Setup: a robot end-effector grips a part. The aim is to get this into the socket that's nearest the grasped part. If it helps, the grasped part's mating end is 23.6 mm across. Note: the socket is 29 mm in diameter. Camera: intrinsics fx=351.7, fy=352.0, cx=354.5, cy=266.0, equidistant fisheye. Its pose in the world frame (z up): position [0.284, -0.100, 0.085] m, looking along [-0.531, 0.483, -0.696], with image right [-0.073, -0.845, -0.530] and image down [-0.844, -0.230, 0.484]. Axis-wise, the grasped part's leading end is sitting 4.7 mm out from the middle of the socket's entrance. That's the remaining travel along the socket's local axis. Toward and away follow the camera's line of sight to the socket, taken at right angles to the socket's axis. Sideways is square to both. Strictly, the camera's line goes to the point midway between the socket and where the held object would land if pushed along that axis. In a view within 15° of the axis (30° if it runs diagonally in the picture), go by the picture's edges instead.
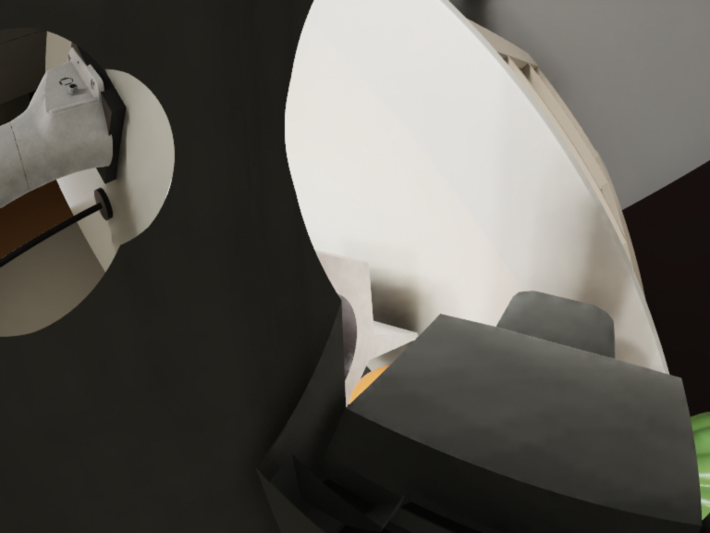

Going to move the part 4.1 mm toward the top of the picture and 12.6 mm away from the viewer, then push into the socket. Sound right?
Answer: No. That move goes the wrong way. Shift the part 4.1 mm toward the top of the picture and 12.6 mm toward the viewer. Then slide it straight in.

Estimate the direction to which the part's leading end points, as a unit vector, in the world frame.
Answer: [-0.06, 1.00, 0.01]

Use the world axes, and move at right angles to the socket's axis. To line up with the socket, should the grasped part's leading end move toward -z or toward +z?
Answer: +z

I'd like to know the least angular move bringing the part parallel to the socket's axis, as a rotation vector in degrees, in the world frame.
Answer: [-1, 0, 1]

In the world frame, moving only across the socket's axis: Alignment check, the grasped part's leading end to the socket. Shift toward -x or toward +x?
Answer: +x

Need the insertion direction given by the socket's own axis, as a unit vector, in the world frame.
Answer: [-0.07, 1.00, 0.00]
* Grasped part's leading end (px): (355,394)
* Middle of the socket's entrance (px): (319,359)
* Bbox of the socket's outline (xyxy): [270, 292, 356, 422]
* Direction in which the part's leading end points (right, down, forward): [-0.85, -0.17, 0.51]
